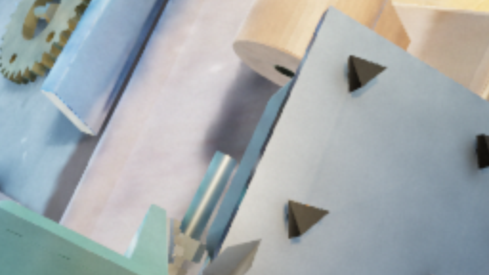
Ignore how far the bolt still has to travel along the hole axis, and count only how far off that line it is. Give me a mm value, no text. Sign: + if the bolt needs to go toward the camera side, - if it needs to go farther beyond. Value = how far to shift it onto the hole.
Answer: -5.3
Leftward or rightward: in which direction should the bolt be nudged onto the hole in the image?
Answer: Rightward
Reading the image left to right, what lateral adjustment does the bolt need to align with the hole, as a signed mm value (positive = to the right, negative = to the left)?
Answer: +3.9 mm
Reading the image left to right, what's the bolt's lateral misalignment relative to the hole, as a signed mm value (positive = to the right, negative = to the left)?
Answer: -3.9 mm
